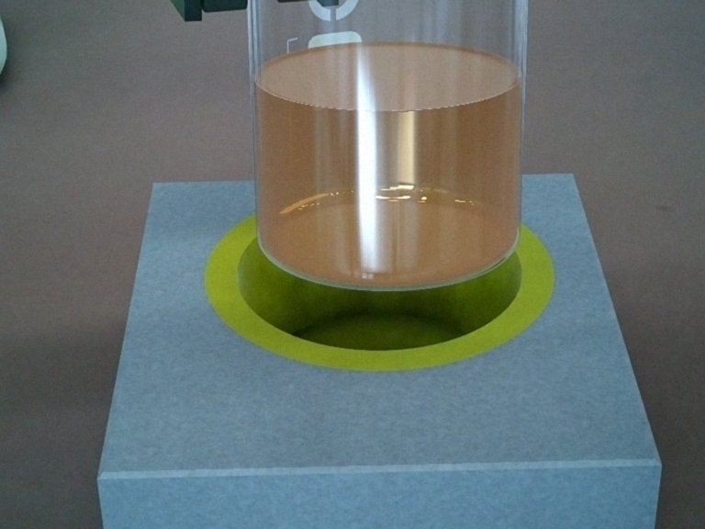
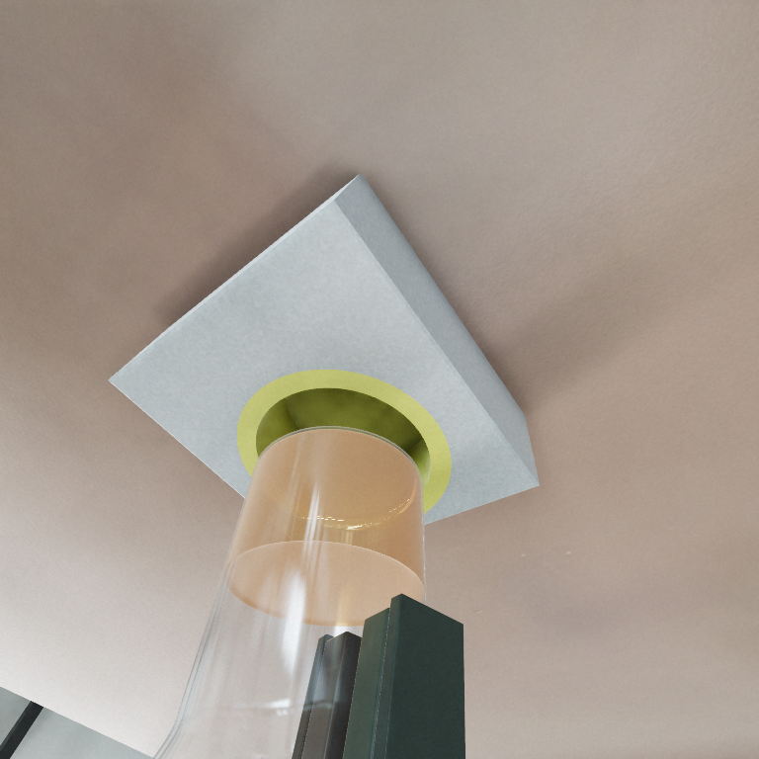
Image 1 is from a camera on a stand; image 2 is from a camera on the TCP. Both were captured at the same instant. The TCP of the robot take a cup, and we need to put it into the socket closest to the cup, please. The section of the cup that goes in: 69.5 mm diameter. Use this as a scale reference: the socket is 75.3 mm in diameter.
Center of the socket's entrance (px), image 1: (378, 268)
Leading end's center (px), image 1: (388, 246)
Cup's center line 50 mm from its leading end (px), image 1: (387, 61)
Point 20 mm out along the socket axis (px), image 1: (378, 202)
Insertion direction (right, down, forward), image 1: [0.01, 0.85, 0.52]
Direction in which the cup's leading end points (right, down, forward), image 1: [0.01, 0.93, 0.37]
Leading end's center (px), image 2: (339, 476)
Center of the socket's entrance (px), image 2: (341, 460)
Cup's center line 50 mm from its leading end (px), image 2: (323, 599)
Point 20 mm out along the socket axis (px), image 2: (331, 497)
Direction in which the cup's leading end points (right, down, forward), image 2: [0.04, -0.67, 0.74]
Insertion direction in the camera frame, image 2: [0.14, -0.56, 0.82]
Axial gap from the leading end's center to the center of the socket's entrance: 5 mm
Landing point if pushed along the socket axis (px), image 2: (342, 467)
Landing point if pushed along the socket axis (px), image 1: (388, 262)
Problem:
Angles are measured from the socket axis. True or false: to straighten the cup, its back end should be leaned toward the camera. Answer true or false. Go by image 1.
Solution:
true
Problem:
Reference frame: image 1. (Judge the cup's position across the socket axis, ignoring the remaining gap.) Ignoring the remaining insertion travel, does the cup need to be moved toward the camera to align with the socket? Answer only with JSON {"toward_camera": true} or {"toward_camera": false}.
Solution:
{"toward_camera": true}
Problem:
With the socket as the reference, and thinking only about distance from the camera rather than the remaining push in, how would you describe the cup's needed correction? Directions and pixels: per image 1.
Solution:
Closer to the camera
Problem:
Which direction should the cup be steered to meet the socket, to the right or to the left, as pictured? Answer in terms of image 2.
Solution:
It should be steered to the left.
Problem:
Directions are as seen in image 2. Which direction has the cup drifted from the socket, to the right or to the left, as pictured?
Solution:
It has drifted to the right.
